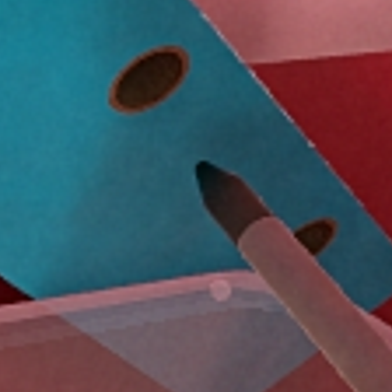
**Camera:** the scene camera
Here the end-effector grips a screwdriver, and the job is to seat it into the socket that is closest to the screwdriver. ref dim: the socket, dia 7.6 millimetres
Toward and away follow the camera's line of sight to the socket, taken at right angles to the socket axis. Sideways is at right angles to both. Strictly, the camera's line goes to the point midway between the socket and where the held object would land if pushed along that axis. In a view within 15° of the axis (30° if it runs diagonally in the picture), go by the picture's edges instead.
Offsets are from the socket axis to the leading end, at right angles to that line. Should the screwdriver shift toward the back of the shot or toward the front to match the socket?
Toward the front
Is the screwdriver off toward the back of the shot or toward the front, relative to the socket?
Toward the back
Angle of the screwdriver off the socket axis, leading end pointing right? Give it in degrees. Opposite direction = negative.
-4
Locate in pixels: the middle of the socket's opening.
(149, 80)
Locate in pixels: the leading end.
(199, 165)
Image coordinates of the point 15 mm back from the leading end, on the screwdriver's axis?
(298, 282)
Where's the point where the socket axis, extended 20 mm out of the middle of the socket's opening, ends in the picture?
(270, 243)
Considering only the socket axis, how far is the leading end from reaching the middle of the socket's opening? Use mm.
5.8 mm
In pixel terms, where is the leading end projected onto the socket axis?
(181, 123)
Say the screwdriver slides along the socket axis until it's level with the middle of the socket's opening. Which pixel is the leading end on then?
(168, 122)
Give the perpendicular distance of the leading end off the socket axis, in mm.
8.3 mm
